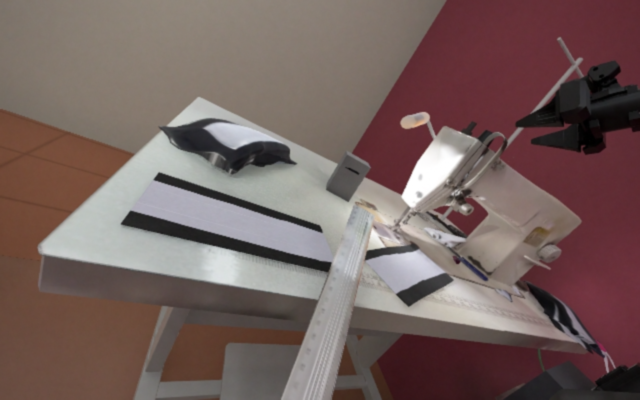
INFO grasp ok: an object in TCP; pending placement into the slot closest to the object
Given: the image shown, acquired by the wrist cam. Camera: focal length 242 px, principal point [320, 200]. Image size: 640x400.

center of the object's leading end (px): [364, 210]
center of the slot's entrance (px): [352, 170]
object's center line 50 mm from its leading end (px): [356, 237]
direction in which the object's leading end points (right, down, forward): [0.32, -0.55, 0.77]

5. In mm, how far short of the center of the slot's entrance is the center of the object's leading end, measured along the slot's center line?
Can't tell exactly at this size: probably 185 to 236 mm. A closer look would help.
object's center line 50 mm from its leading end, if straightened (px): [370, 229]
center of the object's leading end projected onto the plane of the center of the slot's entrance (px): [352, 168]

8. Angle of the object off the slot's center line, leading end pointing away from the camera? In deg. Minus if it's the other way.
-8

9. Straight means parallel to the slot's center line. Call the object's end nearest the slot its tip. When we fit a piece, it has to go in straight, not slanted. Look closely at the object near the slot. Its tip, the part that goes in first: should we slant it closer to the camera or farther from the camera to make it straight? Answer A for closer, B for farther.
B

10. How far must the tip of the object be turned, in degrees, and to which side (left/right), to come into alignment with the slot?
19 degrees, left

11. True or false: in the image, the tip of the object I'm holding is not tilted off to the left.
True

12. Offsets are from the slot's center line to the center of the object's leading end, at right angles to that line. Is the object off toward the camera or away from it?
toward

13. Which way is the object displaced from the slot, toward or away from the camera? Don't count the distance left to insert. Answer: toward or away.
toward
